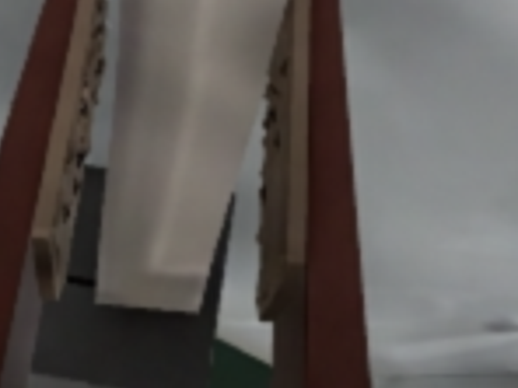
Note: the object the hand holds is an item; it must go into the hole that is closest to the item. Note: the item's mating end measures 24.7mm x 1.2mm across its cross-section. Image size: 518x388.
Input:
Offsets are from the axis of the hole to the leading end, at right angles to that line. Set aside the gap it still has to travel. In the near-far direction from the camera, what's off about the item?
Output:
It's too near the camera.
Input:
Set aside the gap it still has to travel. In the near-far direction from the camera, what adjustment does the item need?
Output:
Move it farther from the camera.
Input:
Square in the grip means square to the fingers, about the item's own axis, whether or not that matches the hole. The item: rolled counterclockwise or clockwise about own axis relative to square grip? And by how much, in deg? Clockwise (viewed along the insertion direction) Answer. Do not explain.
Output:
0 degrees
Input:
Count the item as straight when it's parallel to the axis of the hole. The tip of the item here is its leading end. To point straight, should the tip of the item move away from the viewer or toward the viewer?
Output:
away
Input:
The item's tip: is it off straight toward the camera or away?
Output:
Toward, by 2°.
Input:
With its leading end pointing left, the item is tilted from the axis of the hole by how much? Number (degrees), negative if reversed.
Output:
1
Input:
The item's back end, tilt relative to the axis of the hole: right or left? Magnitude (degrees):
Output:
right, 1 degree
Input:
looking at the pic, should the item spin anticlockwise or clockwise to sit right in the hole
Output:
clockwise
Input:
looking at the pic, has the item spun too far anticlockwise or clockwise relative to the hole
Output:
anticlockwise
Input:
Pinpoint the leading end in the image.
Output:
[147, 306]
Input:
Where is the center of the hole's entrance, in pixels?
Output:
[116, 287]
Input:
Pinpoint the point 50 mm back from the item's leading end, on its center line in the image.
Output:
[159, 217]
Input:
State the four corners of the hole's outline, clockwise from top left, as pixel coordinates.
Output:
[65, 274], [168, 293], [166, 301], [64, 282]
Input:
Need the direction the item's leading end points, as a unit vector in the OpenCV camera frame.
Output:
[-0.10, 0.62, 0.77]
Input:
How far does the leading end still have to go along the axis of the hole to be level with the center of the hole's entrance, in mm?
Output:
Hard to tell from this far: roughly 0 to 13 mm. A closer look would settle it.
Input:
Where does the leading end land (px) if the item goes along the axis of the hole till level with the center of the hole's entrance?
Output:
[147, 306]
